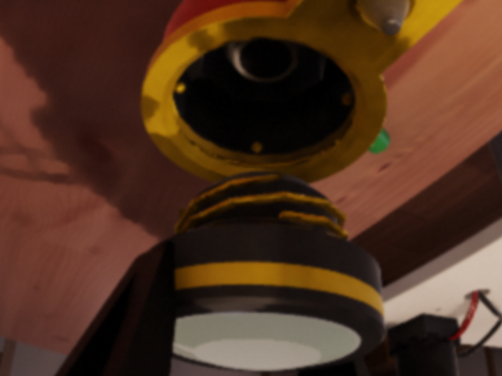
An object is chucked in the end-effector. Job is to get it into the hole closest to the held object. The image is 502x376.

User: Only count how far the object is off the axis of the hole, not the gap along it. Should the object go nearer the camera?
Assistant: Yes
